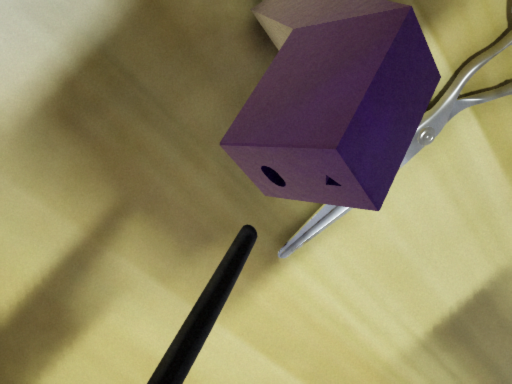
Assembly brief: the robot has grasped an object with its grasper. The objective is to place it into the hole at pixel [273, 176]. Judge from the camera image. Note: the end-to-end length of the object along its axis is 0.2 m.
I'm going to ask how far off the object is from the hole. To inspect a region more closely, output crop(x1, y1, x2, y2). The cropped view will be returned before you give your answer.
crop(80, 90, 360, 370)
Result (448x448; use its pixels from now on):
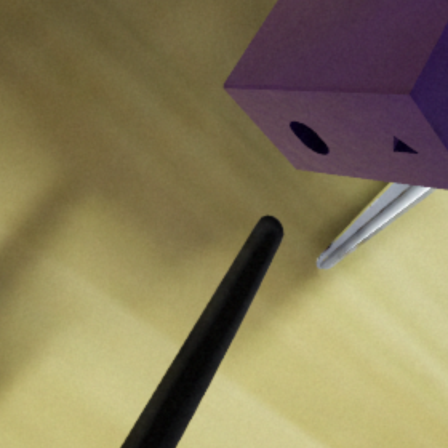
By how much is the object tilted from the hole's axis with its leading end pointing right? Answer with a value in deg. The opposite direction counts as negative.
-0.3
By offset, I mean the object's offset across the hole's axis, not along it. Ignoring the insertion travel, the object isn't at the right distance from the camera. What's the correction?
Move it farther from the camera.
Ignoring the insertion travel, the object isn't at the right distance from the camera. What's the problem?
It's too close to the camera.
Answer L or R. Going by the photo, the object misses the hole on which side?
R
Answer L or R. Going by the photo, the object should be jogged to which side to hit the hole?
L
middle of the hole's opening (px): (309, 138)
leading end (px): (276, 219)
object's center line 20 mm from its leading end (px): (194, 366)
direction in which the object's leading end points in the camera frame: [0.47, -0.81, 0.36]
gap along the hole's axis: 15 mm
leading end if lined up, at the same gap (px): (258, 226)
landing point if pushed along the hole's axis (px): (329, 126)
